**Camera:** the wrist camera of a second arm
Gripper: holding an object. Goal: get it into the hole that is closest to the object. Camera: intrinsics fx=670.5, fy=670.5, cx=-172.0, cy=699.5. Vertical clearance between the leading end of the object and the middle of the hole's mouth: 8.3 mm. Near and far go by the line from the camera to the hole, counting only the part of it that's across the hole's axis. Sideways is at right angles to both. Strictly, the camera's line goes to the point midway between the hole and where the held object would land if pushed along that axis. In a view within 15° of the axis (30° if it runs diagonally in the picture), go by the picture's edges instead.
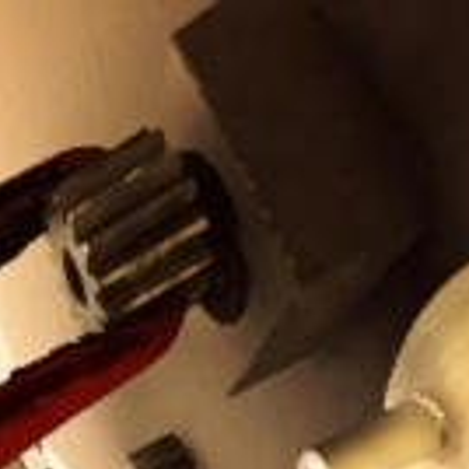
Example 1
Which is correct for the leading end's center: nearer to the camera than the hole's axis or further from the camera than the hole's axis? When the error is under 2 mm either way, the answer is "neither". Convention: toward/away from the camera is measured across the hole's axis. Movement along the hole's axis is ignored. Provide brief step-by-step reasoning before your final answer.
Leading end at (172, 218), hole at (205, 243)
Gap along the axis ≈ 8.3 mm
Pushed straight in, it lands at (206, 197)
Its miss has a component of 14.9 px nearer to the camera
Scale that way ≈ 1.72 px/mm
Offset = 14.9 / 1.72 = 8.7 mm
=> nearer
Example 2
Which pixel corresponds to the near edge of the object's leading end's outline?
(203, 197)
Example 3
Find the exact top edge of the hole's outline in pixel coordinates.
(177, 153)
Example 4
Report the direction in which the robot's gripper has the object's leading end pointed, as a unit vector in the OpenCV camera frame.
[0.86, -0.40, -0.31]
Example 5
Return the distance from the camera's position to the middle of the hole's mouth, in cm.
23.8 cm
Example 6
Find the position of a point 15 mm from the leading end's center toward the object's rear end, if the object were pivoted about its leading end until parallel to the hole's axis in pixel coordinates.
(114, 254)
